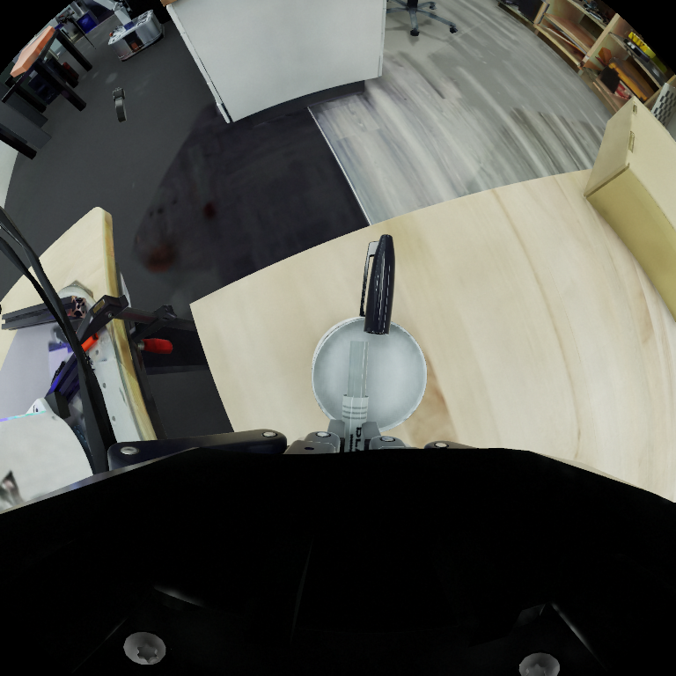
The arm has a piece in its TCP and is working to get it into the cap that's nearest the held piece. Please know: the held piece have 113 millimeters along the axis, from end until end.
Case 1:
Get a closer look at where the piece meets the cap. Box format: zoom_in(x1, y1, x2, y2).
zoom_in(300, 310, 400, 410)
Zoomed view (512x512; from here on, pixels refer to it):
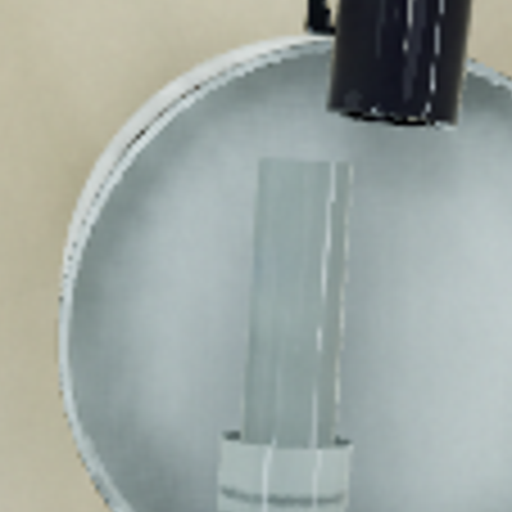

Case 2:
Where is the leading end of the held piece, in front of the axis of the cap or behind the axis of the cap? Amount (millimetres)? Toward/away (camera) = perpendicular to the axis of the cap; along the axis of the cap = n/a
Can't tell exactly from this view: probably between 18 mm in front and 6 mm behind. A closer look or another angle would help.

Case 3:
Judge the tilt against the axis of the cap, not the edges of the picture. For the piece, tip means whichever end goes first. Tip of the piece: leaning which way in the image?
Left

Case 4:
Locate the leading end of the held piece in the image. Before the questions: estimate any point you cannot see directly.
x=304, y=162

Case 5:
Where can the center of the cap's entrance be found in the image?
x=391, y=120

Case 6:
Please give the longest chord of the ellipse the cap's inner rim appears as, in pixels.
108

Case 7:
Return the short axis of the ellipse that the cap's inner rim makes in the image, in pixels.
7

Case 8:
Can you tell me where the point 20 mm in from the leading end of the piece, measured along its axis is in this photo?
x=291, y=371

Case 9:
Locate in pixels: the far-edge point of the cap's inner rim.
x=389, y=123

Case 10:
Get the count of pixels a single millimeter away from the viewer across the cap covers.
0.8

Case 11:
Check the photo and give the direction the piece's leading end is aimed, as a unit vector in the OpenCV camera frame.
[0.06, -1.00, 0.06]

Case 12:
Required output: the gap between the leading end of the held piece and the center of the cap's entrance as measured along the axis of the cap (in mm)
5

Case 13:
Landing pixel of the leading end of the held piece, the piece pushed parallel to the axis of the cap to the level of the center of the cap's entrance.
x=311, y=109

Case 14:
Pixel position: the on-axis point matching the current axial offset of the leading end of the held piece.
x=384, y=172

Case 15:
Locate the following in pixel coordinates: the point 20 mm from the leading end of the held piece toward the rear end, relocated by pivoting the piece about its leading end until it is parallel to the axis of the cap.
x=276, y=369
